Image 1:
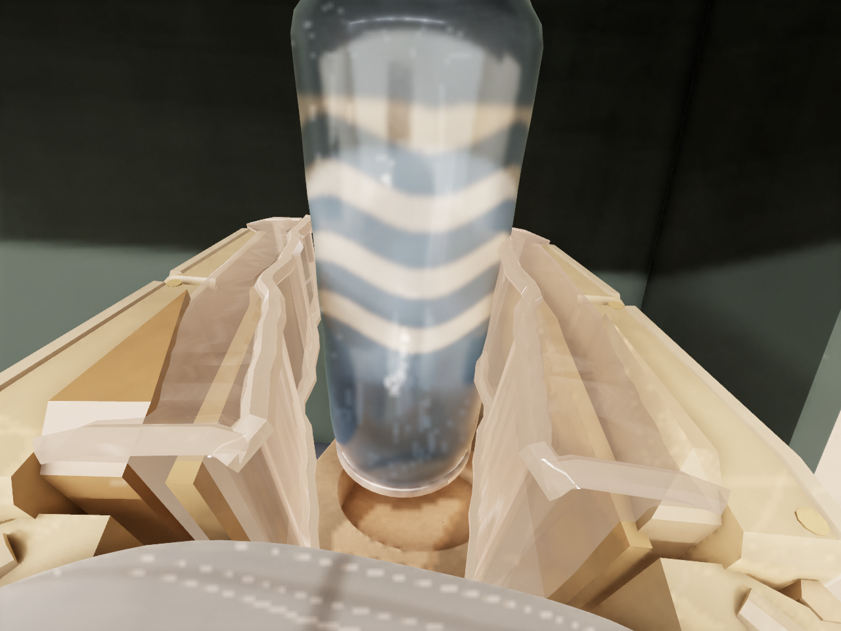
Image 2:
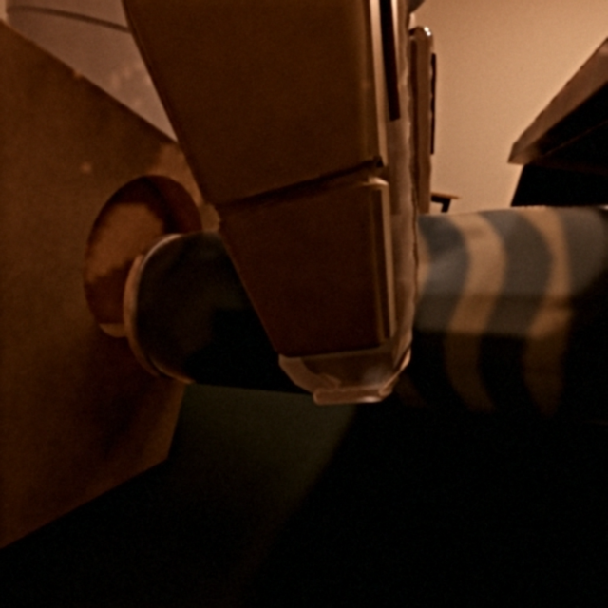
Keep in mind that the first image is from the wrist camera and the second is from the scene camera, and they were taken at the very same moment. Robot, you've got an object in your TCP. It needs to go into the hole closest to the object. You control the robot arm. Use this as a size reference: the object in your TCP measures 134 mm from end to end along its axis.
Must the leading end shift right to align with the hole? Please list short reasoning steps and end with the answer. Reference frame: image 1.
Leading end at [404, 436], hole at [418, 481]
Gap along the axis ≈ 6.8 mm
Pushed straight in, it lands at [403, 451]
Its miss has a component of 16.7 px left
Scale that way ≈ 2.7 px/mm
Offset = 16.7 / 2.7 = 6.2 mm
So: yes

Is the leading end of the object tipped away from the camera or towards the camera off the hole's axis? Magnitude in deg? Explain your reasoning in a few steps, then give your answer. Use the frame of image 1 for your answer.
If it were straight, the object would be seen about 56° from end-on
It's seen about 41° from end-on
Its tail end leans 56 - 41 = 15° towards the camera, so its leading end points away from the camera
So: 15° away

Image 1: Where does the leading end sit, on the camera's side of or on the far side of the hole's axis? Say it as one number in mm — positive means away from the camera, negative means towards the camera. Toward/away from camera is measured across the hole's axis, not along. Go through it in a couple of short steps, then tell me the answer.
Image 1: leading end at [404, 436], hole at [418, 481]
Image 2: leading end at [178, 307], hole at [154, 260]
Let g be the gap along the axis, d the offset away from image 1's camera, and s the offset to the right in image 1
s ≈ -6.2 mm
In image 1 it looks 15.4 mm out along the axis: 0.77 g + 0.64 d + 0.02 s = 15.4
In image 2 it looks 13.6 mm across the axis (down is positive): 0.96 d + 0.29 s = 13.6
Solving: g = 6.8 mm, d = 16.0 mm
So: +16.0
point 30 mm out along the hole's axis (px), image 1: [423, 404]
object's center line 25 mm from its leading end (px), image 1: [405, 387]
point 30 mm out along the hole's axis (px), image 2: [231, 282]
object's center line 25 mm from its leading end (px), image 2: [240, 308]
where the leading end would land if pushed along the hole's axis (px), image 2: [163, 302]
